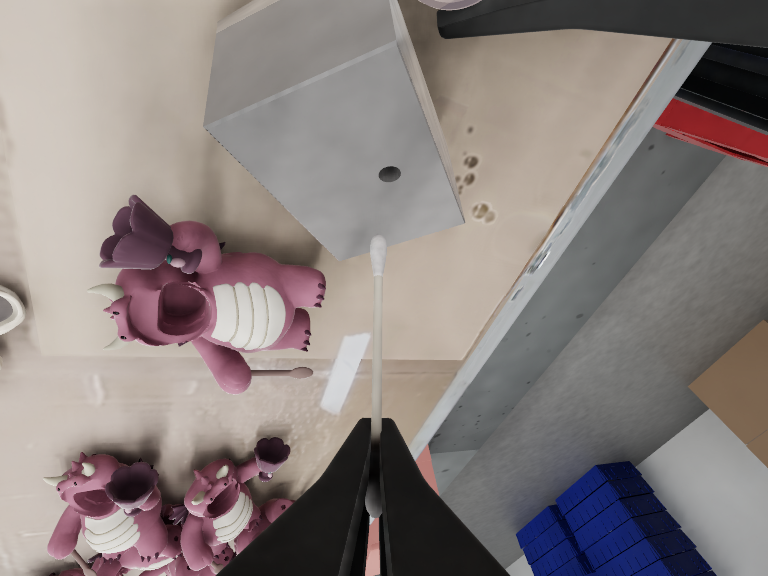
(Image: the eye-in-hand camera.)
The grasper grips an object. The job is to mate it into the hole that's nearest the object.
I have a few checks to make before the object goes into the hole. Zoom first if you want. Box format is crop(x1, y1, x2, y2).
crop(270, 120, 480, 330)
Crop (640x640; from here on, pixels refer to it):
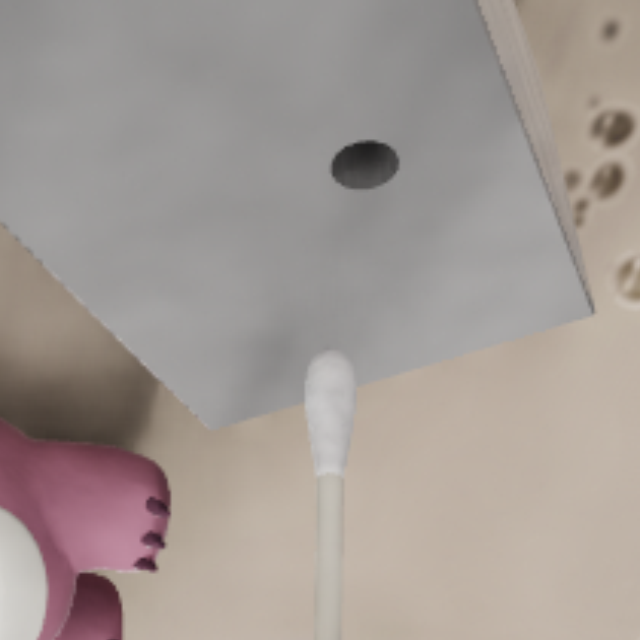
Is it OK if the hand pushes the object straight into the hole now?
Not yet. Tilt the object's back end 6 degrees right and 2 degrees closer to the camera, pivoting on its leading end. Shift the object 5.2 mm right and 14.0 mm closer to the camera. Then slide it straight in.
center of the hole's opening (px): (364, 166)
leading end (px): (331, 348)
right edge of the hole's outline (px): (399, 161)
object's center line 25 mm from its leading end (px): (328, 591)
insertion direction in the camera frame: [-0.10, -0.88, 0.46]
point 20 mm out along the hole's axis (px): (390, 349)
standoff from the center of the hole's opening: 9.5 mm
